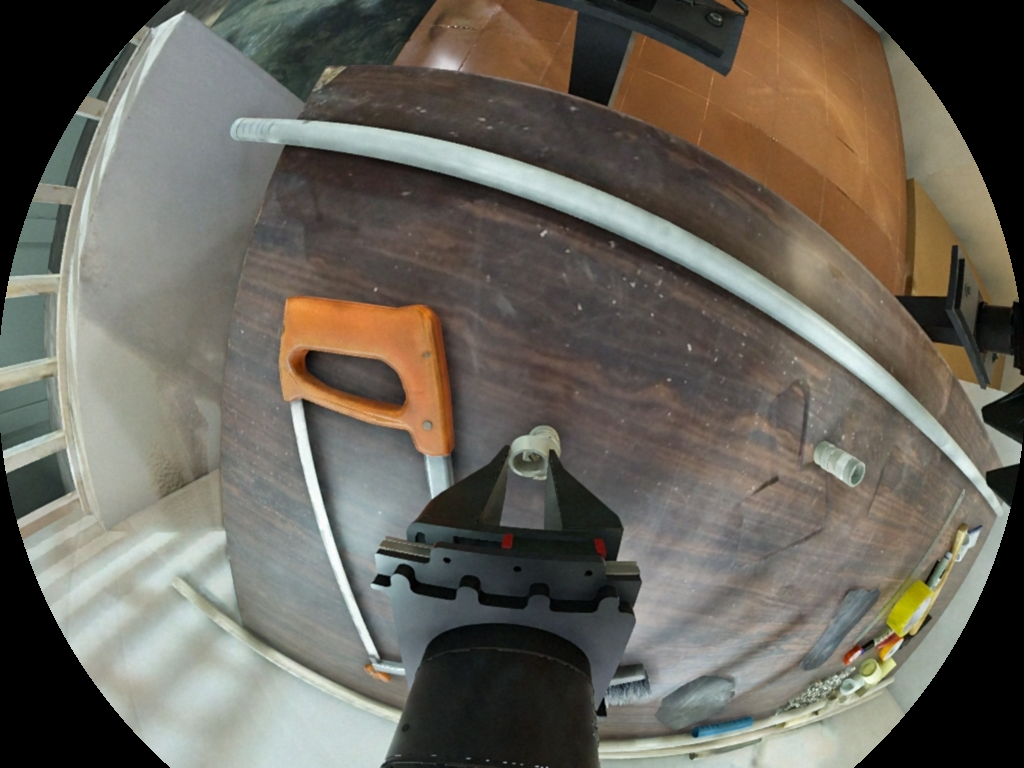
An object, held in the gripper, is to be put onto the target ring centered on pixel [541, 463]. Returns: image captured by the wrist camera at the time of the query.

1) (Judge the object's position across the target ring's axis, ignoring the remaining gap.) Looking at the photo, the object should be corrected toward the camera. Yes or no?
No
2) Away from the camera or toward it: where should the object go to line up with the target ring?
Away from it
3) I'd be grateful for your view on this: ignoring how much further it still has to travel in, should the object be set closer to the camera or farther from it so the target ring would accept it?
farther
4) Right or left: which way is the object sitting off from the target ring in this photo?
left
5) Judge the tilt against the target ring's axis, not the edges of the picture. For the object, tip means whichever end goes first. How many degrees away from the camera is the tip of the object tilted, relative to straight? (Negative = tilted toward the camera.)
-22°
